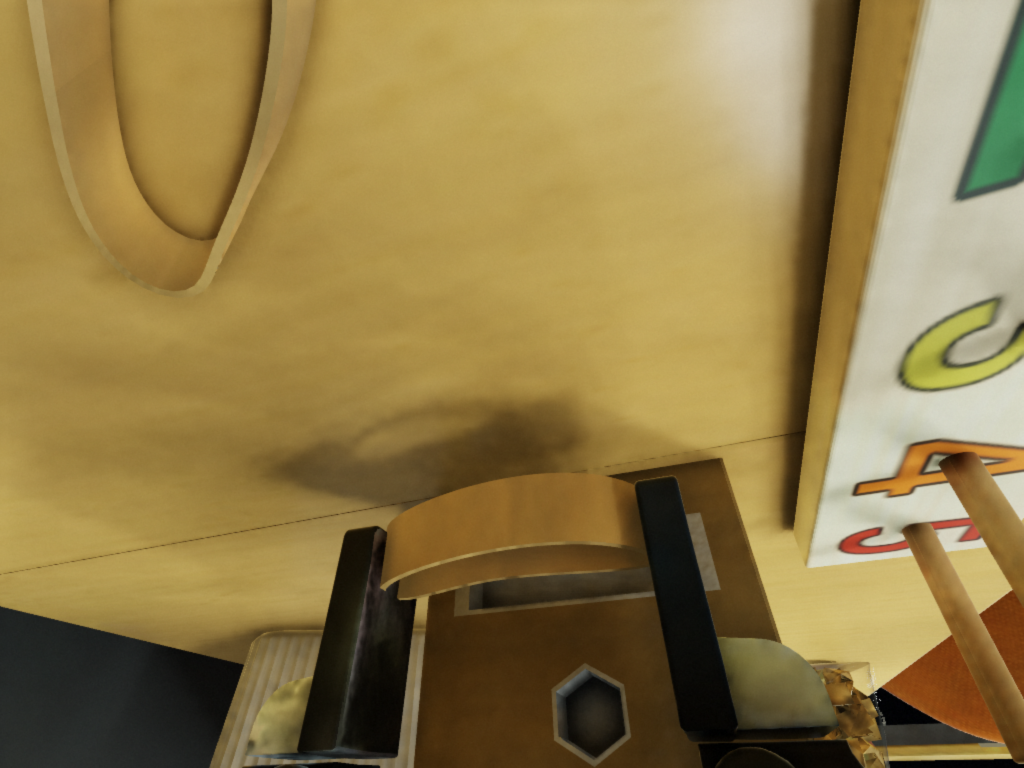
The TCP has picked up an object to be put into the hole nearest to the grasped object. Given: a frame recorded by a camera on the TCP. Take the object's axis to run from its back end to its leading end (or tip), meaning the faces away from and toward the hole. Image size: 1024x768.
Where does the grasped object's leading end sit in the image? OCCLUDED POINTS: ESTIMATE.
[517, 553]

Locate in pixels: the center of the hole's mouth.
[575, 565]

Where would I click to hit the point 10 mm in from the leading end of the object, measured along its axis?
[502, 534]

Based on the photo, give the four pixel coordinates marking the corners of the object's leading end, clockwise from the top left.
[403, 542], [642, 502], [656, 566], [397, 601]

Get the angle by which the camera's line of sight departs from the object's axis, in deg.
26

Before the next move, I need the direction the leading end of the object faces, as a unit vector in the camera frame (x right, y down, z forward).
[0.30, 0.60, 0.74]

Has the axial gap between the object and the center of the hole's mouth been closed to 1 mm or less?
no

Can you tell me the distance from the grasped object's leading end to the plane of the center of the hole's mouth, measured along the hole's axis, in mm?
33

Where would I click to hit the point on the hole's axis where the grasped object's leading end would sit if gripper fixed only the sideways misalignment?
[543, 513]

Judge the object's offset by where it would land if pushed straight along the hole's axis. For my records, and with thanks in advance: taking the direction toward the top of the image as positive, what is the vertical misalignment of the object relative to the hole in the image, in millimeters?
-8 mm

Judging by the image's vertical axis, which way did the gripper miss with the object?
Down

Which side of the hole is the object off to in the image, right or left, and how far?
Left, 6 mm

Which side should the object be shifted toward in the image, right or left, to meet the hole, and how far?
Right, 6 mm

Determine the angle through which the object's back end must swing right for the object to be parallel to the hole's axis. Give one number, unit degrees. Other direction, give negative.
0

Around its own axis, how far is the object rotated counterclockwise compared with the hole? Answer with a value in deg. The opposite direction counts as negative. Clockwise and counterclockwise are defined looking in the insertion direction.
1

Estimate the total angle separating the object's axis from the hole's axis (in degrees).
0
